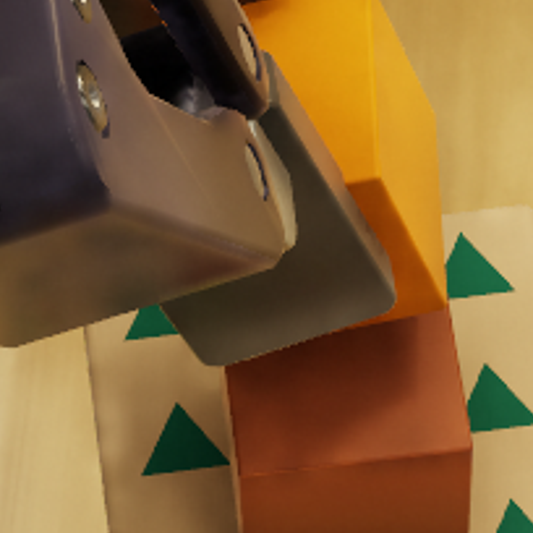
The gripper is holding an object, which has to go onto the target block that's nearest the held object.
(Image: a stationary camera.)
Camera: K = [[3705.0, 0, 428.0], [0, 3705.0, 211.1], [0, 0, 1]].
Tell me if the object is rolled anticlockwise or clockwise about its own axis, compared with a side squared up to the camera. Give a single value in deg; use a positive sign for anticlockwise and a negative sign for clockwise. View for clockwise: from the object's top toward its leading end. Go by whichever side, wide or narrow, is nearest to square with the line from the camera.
-21
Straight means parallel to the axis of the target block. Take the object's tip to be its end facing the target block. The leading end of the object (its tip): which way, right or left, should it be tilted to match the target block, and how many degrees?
Left, 17°
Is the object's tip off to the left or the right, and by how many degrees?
The right, 17°
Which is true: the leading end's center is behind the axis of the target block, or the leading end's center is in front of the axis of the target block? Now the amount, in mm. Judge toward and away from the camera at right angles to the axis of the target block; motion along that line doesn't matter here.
behind, 12.3 mm
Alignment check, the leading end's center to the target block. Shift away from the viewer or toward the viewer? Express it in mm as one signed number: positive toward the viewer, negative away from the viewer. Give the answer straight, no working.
12.3
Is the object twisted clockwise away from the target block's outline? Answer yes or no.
Yes
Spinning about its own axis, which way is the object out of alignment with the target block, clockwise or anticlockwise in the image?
It's out clockwise.
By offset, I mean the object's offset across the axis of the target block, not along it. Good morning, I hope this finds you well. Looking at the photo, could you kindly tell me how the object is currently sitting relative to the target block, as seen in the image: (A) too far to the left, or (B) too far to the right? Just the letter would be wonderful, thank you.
A
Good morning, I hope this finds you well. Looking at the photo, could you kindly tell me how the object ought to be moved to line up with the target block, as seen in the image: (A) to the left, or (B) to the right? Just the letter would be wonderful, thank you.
B
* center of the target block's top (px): (341, 357)
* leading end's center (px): (327, 233)
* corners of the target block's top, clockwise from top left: (210, 266), (440, 240), (475, 450), (237, 478)
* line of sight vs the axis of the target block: 30 degrees
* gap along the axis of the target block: 4.9 mm
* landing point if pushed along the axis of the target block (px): (328, 257)
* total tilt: 17 degrees
